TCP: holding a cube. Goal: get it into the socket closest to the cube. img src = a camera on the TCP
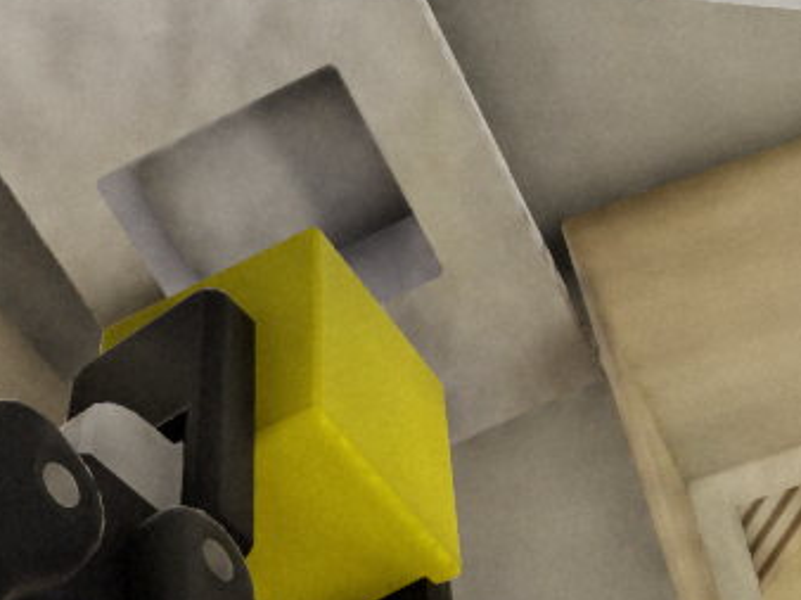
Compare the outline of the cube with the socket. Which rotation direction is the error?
Counterclockwise
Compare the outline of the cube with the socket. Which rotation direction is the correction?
Clockwise
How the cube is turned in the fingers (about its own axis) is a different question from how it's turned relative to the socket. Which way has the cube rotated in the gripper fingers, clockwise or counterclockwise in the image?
Clockwise
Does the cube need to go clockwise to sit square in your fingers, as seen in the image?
No
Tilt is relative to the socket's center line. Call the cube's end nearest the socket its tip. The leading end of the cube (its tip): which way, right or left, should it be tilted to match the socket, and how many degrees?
Left, 5°
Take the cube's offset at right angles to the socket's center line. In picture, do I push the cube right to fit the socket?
Yes
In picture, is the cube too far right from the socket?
No
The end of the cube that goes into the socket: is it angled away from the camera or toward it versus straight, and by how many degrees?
Toward the camera, 11°
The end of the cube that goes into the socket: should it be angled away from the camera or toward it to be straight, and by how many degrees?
Away from the camera, 11°
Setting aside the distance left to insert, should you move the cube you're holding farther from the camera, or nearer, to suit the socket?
Nearer
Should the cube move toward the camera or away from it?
toward
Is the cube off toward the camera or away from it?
away
